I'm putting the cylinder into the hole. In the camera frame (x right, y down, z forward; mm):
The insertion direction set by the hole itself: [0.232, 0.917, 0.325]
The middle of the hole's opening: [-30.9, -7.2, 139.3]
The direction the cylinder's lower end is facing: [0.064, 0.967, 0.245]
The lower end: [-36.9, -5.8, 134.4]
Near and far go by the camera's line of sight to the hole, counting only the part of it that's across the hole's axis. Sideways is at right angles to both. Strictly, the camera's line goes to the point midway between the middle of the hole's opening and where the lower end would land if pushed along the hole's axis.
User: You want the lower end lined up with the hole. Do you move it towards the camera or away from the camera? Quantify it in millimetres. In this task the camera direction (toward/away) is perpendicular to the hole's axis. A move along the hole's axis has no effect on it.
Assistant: Away, 3.1 mm

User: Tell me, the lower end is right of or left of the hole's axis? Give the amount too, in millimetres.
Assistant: Left, 7.1 mm

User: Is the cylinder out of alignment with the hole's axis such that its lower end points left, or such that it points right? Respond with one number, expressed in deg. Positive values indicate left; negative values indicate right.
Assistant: 11

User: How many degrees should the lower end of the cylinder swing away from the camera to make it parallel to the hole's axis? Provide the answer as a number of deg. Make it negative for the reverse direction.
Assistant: 2
